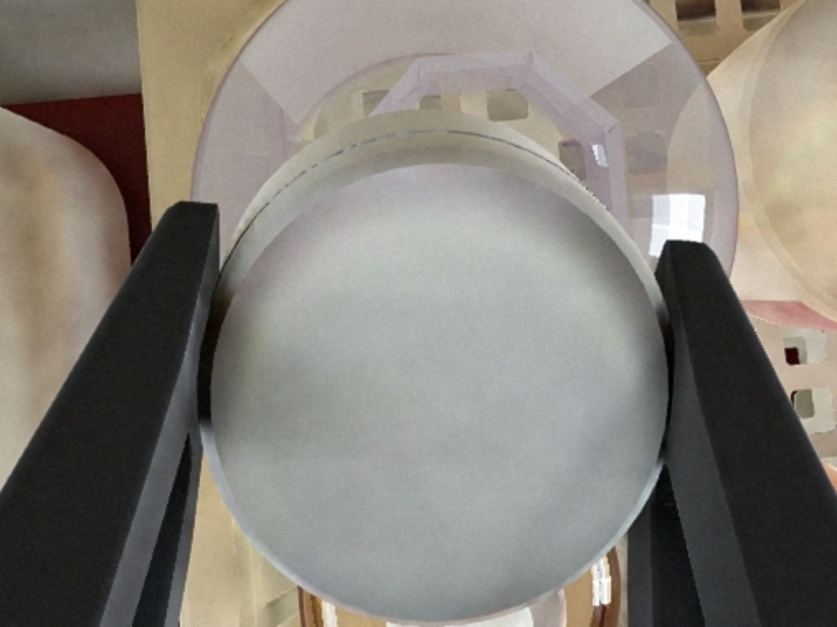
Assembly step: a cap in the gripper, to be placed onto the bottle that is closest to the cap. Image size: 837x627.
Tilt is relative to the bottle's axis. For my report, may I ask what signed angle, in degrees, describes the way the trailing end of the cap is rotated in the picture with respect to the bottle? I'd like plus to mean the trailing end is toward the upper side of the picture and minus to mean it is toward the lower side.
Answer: -10°
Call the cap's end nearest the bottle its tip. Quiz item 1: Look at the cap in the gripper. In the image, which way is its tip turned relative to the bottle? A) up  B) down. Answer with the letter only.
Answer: A
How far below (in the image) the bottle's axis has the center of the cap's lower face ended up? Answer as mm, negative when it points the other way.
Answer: 11
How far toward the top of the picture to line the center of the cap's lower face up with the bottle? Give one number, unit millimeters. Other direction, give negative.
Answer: 11
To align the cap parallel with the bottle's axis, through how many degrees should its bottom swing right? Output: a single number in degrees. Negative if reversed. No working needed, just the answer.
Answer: 2
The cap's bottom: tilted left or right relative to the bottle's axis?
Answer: Left
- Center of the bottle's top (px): (487, 191)
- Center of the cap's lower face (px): (423, 313)
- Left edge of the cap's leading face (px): (215, 315)
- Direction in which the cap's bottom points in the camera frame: [-0.10, 0.00, 1.00]
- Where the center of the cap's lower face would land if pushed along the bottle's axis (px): (421, 310)
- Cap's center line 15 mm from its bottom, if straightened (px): (424, 316)
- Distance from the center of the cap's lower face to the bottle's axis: 12 mm
